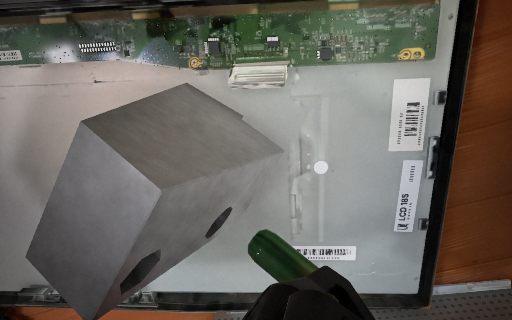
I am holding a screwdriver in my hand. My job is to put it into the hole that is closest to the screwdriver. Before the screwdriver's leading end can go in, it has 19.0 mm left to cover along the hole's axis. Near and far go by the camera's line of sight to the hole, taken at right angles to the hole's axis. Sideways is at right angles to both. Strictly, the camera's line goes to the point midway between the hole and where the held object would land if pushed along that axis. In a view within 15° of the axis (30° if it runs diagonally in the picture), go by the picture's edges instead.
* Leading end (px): [252, 237]
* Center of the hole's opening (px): [219, 222]
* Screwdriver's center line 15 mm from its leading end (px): [276, 256]
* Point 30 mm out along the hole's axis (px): [263, 260]
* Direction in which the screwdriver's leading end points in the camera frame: [-0.78, -0.59, 0.21]
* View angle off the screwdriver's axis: 86 degrees
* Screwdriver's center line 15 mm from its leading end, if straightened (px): [276, 256]
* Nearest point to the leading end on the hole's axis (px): [246, 246]
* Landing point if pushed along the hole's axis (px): [224, 214]

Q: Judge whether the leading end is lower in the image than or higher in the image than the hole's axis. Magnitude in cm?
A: 0.53 cm higher

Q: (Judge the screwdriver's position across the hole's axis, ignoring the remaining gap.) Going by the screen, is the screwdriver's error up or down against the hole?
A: The error is up on the screen.

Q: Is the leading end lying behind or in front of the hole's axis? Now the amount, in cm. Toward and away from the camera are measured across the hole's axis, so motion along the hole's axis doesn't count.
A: Unclear from this view: probably between 0.60 cm in front and 0.50 cm behind. I'd look again from closer, or from another side.

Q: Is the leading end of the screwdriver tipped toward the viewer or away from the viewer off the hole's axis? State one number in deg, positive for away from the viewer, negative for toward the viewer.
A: -2
